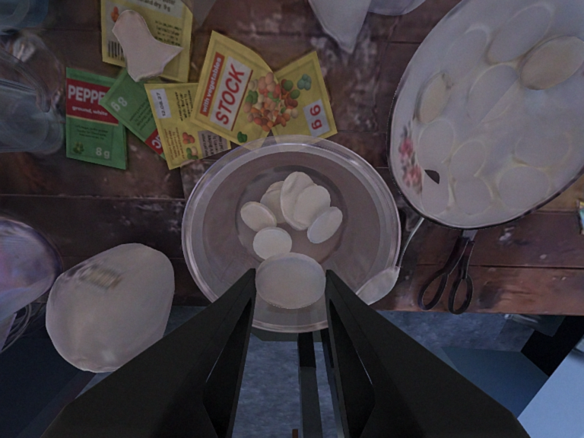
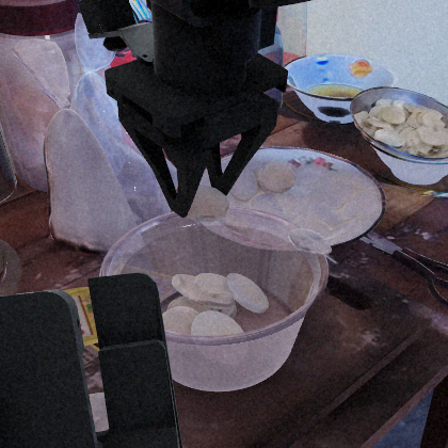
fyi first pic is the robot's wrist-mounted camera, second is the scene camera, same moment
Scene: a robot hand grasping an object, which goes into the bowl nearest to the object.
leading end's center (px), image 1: (290, 279)
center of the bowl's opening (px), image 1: (291, 252)
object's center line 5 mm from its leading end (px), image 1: (290, 286)
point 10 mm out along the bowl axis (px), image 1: (291, 258)
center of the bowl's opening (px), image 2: (216, 264)
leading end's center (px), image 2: (201, 205)
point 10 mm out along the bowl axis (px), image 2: (215, 254)
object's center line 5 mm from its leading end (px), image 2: (201, 200)
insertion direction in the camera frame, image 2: [-0.06, 0.72, 0.70]
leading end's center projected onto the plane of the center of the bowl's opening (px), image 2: (206, 259)
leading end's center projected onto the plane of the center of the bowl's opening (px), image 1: (290, 240)

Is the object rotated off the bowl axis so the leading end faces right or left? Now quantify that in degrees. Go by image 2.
left, 8°

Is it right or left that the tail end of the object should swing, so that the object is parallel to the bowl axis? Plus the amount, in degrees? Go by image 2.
left, 8°

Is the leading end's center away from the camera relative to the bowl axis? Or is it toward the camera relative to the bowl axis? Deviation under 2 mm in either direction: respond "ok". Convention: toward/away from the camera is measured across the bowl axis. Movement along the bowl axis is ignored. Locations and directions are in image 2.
away

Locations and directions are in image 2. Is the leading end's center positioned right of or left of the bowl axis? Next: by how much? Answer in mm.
left, 7.3 mm

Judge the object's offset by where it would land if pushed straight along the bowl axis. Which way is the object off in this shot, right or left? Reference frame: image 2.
It's off to the left.

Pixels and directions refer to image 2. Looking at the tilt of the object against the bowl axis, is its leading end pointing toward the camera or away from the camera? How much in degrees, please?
away, 8°

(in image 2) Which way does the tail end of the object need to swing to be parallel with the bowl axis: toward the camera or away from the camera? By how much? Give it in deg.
away, 8°
